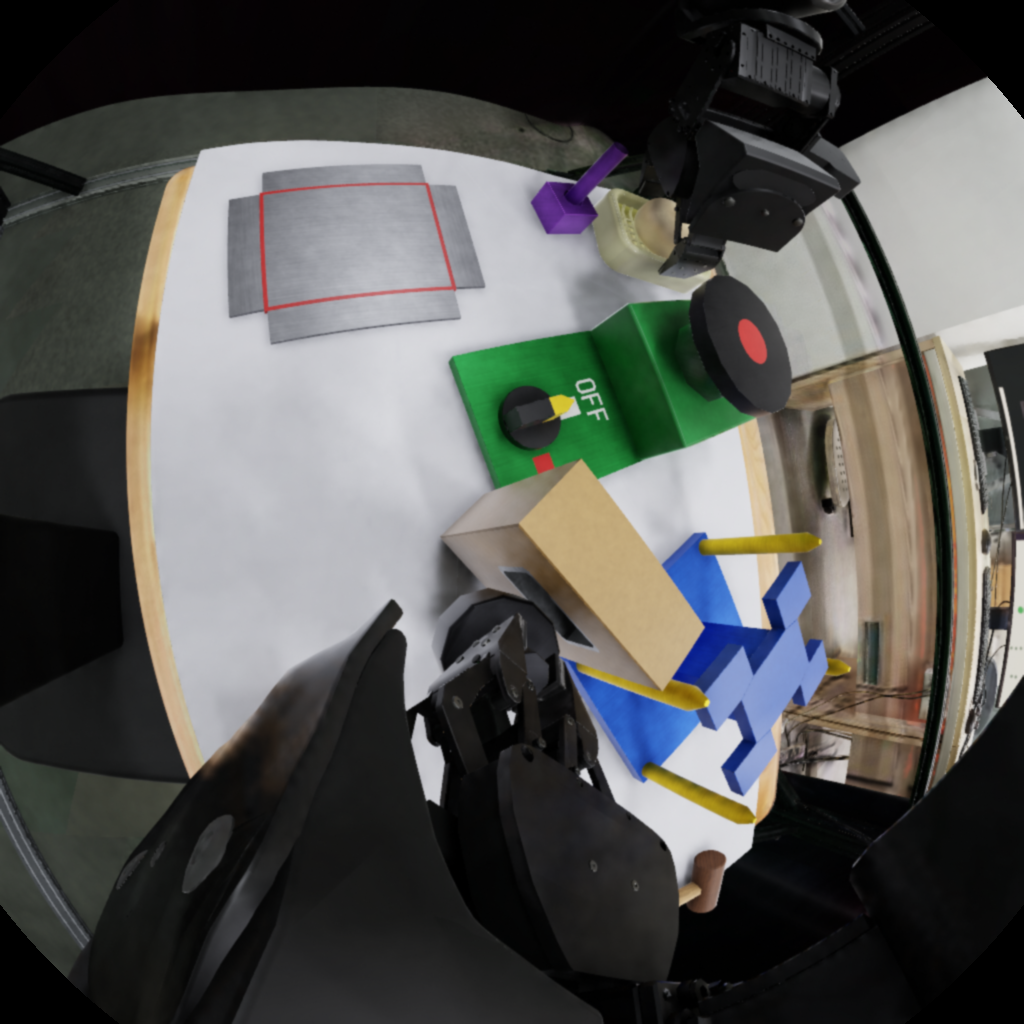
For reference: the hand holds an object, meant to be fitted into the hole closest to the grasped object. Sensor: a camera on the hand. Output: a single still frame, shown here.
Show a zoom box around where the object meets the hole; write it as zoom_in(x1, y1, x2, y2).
zoom_in(430, 490, 630, 690)
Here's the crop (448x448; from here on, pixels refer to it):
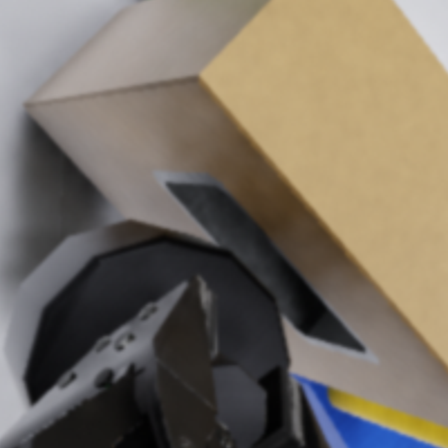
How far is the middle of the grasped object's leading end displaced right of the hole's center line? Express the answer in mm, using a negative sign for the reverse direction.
-6.1
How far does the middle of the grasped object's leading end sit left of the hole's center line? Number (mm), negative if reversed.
6.1
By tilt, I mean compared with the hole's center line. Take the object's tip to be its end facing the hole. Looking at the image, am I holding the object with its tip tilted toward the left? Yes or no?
No
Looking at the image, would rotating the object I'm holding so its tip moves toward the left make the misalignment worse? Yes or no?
No
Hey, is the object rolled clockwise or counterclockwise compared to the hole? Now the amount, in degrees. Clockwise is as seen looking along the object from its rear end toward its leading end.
2 deg counterclockwise
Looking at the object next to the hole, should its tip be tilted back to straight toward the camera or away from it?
Its tip should be tilted back away from the camera.
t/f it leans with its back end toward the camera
false
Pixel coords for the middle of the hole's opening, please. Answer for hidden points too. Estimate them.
(264, 268)
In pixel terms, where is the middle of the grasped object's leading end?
(232, 265)
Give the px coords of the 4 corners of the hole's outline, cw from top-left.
(161, 181), (219, 185), (371, 354), (301, 334)
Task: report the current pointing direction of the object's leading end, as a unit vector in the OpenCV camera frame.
[0.68, -0.68, 0.27]
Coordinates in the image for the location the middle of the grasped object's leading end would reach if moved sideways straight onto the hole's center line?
(252, 282)
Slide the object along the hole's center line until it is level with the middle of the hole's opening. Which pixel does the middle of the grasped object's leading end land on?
(245, 250)
